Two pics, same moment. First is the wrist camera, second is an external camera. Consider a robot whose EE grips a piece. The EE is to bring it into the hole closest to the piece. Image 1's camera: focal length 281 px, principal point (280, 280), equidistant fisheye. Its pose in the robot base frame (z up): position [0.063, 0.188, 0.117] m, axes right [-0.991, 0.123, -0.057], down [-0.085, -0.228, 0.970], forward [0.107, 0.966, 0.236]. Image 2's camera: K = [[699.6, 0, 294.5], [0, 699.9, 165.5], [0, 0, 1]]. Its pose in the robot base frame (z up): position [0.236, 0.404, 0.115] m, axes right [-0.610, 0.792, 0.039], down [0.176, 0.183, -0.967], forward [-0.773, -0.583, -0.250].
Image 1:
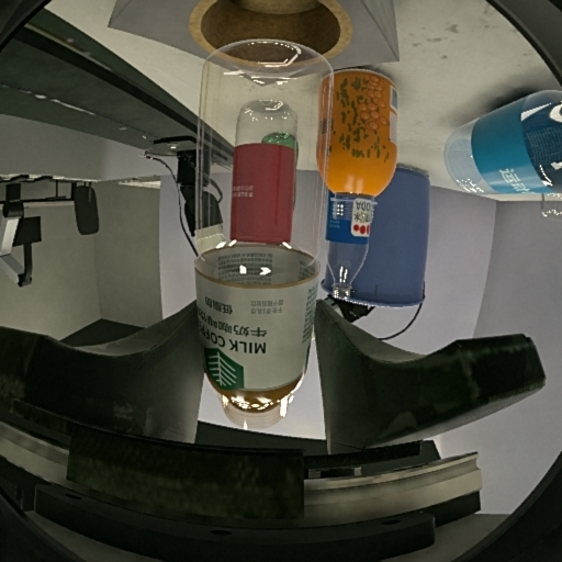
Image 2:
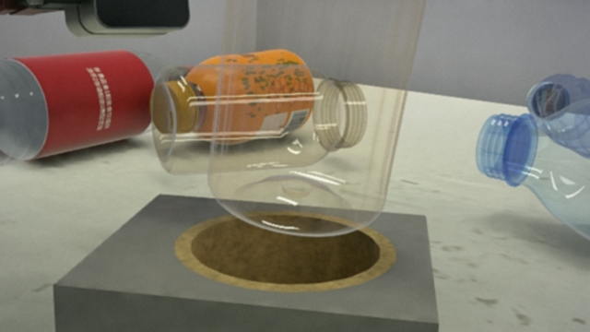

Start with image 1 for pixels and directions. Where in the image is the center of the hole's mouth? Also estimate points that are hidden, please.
(270, 32)
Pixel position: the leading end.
(268, 59)
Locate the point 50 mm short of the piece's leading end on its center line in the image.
(261, 178)
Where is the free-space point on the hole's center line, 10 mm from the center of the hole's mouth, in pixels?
(268, 50)
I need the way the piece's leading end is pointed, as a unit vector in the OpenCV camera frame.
[0.06, -0.92, -0.38]
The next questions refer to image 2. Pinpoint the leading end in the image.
(293, 205)
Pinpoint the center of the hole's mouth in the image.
(285, 245)
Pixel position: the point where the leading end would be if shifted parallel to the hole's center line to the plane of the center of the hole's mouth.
(292, 247)
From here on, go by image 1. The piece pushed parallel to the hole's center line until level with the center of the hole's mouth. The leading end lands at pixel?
(271, 35)
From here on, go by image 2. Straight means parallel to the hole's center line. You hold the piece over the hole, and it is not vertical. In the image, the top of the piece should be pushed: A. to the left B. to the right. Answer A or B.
A
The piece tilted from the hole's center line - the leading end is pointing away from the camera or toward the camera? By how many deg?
Away, 6°
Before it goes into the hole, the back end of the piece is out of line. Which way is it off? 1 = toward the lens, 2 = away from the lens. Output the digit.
1
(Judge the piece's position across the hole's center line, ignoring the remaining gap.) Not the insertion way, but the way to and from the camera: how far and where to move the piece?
1.5 mm farther from the camera
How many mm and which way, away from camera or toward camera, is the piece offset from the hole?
1.5 mm toward the camera.
